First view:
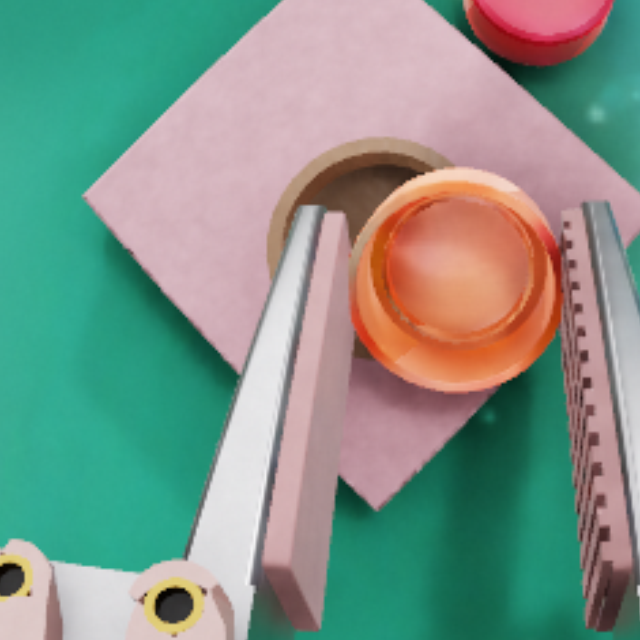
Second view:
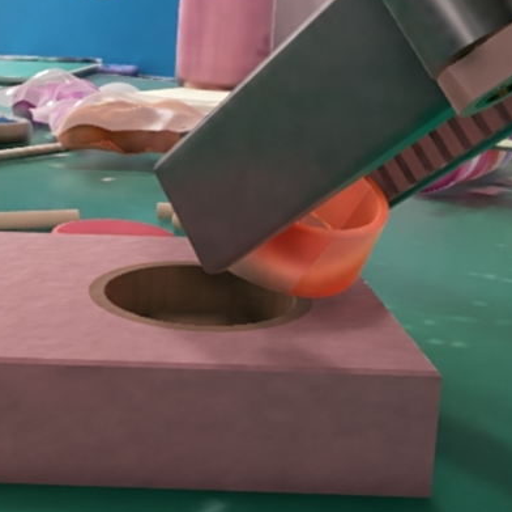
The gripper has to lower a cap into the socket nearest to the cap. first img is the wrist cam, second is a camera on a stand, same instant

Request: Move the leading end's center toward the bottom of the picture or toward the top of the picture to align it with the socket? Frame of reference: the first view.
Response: up
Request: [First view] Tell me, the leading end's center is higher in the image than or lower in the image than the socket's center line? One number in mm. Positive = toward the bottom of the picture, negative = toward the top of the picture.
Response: 4
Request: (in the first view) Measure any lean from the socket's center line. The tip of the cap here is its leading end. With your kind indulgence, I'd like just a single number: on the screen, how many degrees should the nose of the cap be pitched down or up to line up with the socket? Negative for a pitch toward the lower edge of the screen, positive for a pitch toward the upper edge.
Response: -21°
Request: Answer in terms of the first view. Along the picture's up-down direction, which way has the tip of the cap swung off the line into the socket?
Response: Upward
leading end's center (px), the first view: [458, 265]
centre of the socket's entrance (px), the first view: [377, 245]
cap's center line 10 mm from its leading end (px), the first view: [458, 280]
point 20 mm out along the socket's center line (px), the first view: [366, 224]
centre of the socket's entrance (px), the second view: [198, 292]
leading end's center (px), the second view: [270, 245]
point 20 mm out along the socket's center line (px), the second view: [203, 180]
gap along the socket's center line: 7 mm
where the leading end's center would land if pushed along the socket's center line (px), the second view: [268, 283]
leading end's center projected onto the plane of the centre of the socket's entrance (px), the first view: [458, 270]
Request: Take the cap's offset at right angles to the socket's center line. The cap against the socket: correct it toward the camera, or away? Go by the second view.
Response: toward the camera
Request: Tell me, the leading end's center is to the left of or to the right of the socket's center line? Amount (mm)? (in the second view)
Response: 12 mm right
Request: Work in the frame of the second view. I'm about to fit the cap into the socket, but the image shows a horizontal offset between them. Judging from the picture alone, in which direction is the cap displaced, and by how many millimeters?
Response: Right, 12 mm.
